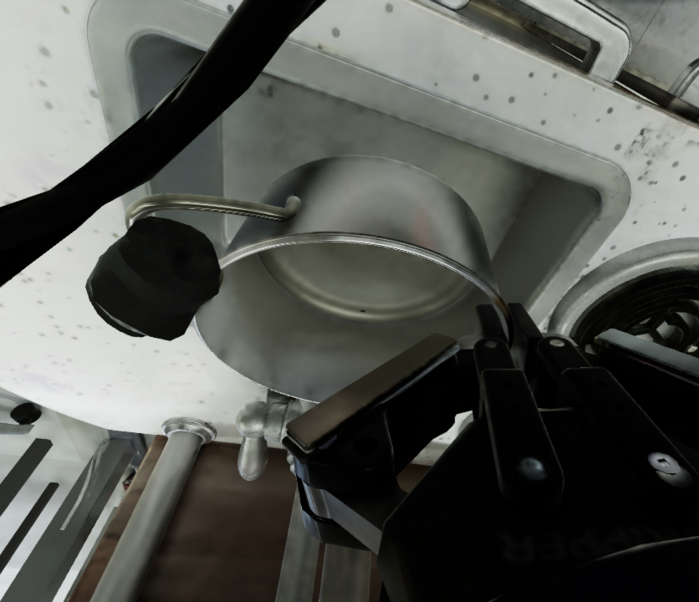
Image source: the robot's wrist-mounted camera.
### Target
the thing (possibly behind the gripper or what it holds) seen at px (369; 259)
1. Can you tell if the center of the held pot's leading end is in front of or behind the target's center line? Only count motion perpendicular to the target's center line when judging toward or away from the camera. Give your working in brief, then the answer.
Leading end at (372, 249), target at (369, 259)
Gap along the axis ≈ 14.5 mm
Pushed straight in, it lands at (374, 234)
Its miss has a component of 25.5 px toward the viewer
Scale that way ≈ 1.44 px/mm
Offset = 25.5 / 1.44 = 17.7 mm
So: in front
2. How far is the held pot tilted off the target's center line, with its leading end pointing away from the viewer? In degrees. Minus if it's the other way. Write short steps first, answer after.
If it were straight, the held pot would be seen about 35° from end-on
It's seen about 45° from end-on
Its back end leans 45 - 35 = 10° away from the viewer, so its leading end points toward the viewer
So: -10
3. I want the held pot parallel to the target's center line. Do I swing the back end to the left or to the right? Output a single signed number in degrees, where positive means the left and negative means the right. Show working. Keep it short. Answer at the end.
Leading end at (372, 249)
50 mm back along its center line: (362, 327)
If it were straight, that would be at (364, 316)
The difference has a component of 0.5 px to the left
At about 2.32 px/mm, that's 0.5 / 2.32 = 0.2 mm
Its back end leans asin(0.2 / 50) = 0° that way
So: 0
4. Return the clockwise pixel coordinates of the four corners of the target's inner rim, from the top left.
(123, 21), (613, 195), (484, 370), (170, 311)
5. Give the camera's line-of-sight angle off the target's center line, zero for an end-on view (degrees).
37°
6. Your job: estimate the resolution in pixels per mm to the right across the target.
1.7
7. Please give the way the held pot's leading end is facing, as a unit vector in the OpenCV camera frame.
[0.00, -0.79, 0.62]
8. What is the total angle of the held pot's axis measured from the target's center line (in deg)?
9°
